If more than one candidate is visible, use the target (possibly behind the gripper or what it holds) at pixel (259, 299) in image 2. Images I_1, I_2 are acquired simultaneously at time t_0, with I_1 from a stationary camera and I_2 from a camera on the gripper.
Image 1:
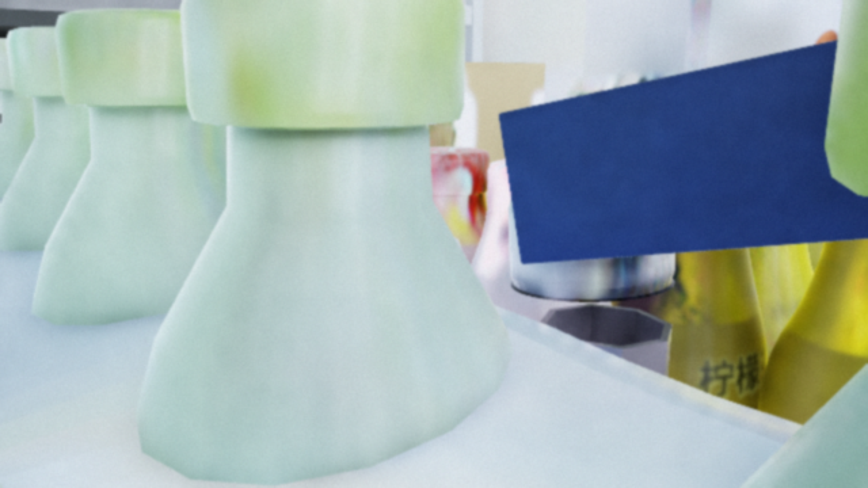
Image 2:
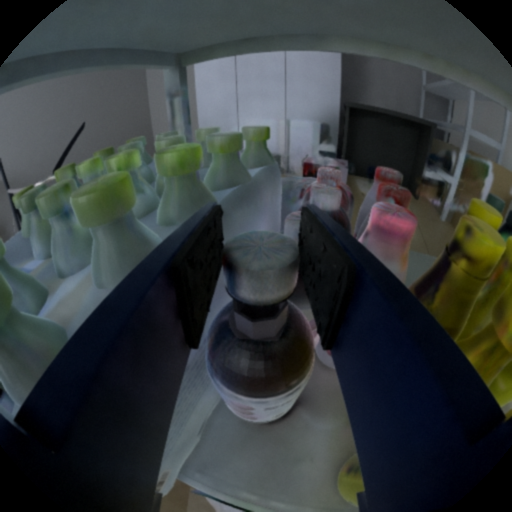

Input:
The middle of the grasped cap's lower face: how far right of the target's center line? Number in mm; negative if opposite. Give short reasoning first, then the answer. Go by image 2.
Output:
Lower end at (260, 281), target at (259, 299)
Gap along the axis ≈ 8.2 mm
Pushed straight on, it lands at (260, 293)
Its miss has a component of 1.1 px right
Scale that way ≈ 2.14 px/mm
Offset = 1.1 / 2.14 = 0.5 mm
So: 0.5
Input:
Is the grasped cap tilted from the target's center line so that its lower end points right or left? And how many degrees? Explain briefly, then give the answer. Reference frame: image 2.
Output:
Lower end at (260, 281)
10 mm back along its center line: (260, 262)
If it were straight, that would be at (260, 264)
The difference has a component of 0.4 px right
At about 2.39 px/mm, that's 0.4 / 2.39 = 0.2 mm
Its back end leans asin(0.2 / 10) = 1° that way, so its lower end points left
So: 1° left
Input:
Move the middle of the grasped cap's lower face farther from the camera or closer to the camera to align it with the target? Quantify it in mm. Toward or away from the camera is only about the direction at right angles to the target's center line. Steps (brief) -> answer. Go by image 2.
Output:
Image 2: lower end at (260, 281), target at (259, 299)
Image 1: lower end at (590, 281), target at (605, 324)
Let g be the gap along the axis, d the offset away from image 2's camera, and s the offset to the right in image 2
s ≈ 0.5 mm
In image 2 it looks 8.0 mm out along the axis: 0.65 g + 0.76 d = 8.0
In image 1 it looks 8.2 mm out along the axis: 0.95 g + 0.09 d + 0.31 s = 8.2
Solving: g = 8.1 mm, d = 3.6 mm
So: 3.6 mm closer
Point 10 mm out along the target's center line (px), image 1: (608, 275)
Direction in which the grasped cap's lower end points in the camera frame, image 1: [0.06, 0.98, 0.17]
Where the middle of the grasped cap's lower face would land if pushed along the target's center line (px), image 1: (588, 320)
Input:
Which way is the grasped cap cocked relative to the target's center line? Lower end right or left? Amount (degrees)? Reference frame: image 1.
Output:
4° right
